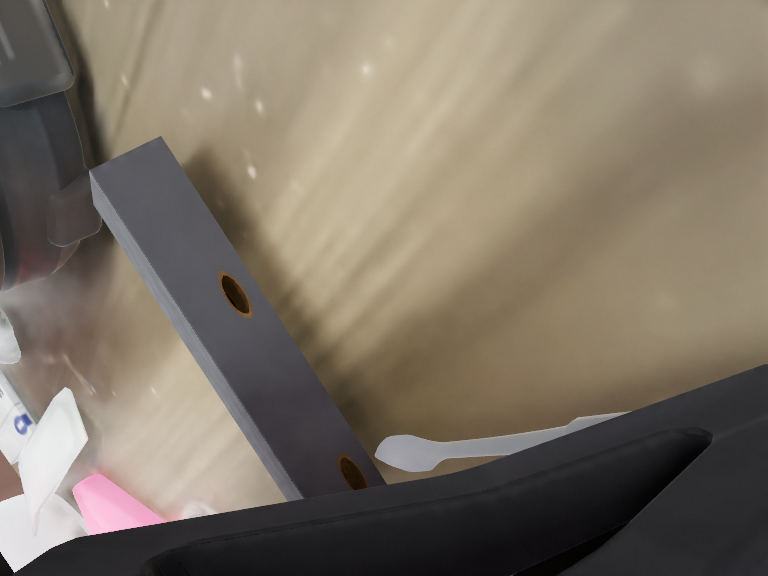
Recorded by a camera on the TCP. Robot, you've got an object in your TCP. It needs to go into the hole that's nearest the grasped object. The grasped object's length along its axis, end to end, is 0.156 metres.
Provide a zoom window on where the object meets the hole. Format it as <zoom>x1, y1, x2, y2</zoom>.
<zoom>260, 310, 480, 530</zoom>
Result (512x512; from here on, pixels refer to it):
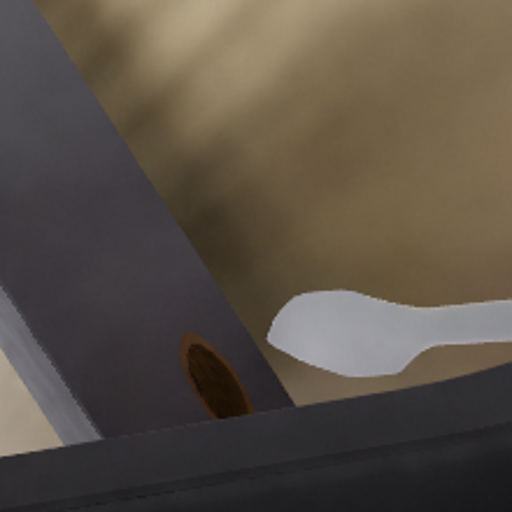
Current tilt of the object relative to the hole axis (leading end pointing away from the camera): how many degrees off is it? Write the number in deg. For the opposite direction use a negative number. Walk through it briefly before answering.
If it were straight, the object would be seen about 19° from end-on
It's seen about 32° from end-on
Its back end leans 32 - 19 = 13° away from the camera, so its leading end points toward the camera
So: -13
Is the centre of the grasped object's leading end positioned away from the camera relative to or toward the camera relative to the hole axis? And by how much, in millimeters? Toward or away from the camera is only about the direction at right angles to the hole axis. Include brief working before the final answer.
Leading end at (268, 340), hole at (218, 388)
Gap along the axis ≈ 22.9 mm
Pushed straight in, it lands at (187, 332)
Its miss has a component of 38.3 px toward the camera
Scale that way ≈ 10.5 px/mm
Offset = 38.3 / 10.5 = 3.6 mm
So: 3.6 mm toward
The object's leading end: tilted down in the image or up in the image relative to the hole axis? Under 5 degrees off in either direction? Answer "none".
down
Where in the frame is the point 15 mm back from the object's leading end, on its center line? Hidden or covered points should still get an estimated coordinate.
(378, 330)
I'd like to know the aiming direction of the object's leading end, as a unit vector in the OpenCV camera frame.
[-0.53, 0.24, 0.81]
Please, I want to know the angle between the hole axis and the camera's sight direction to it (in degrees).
17
